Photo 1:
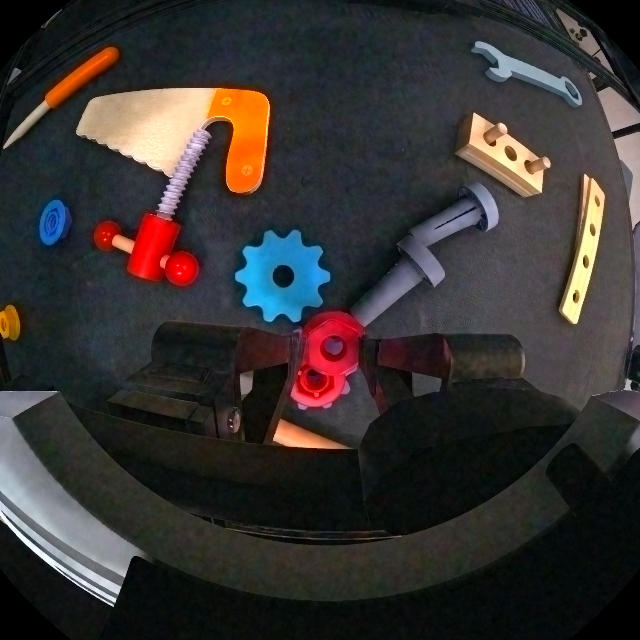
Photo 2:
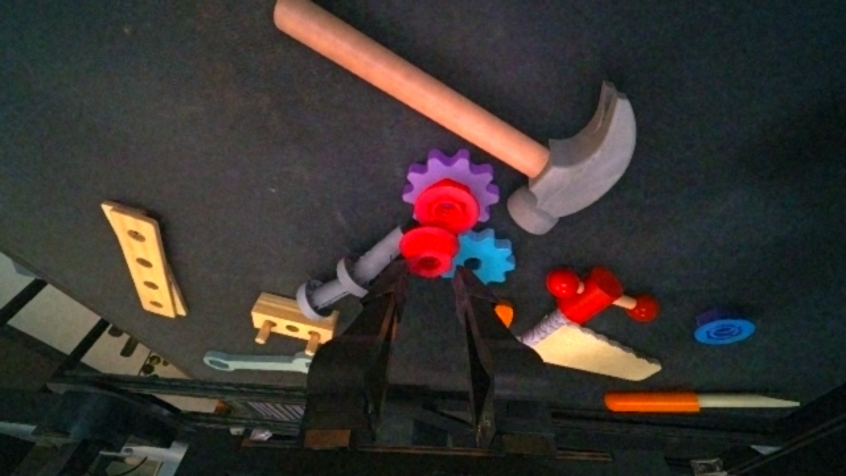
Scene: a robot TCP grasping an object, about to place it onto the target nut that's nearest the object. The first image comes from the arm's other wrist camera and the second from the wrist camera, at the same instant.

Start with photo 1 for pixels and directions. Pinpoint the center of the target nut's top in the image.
(315, 379)

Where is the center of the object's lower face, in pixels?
(333, 343)

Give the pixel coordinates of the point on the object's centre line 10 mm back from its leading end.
(333, 347)

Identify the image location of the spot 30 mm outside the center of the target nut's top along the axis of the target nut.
(318, 403)

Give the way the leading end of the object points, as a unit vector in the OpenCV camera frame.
[0.04, -0.10, 0.99]

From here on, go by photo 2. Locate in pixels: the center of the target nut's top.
(446, 212)

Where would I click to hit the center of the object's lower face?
(429, 245)

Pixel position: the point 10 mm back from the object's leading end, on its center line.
(429, 259)

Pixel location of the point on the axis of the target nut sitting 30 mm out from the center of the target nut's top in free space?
(441, 255)

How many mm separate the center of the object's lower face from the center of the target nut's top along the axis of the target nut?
4.5 mm

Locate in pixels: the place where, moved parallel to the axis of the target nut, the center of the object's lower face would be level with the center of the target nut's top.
(430, 240)

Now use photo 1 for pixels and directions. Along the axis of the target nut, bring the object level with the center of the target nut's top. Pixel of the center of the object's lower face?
(332, 341)

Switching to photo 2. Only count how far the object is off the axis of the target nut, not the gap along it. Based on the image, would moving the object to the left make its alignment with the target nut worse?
Yes

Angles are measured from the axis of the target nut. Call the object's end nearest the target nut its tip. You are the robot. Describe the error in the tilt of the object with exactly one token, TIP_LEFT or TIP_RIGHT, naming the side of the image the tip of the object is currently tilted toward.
TIP_LEFT

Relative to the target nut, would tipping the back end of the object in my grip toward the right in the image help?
No

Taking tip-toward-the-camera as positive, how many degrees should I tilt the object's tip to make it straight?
-3 degrees

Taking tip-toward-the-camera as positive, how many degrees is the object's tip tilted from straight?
3 degrees

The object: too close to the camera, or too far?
Too far
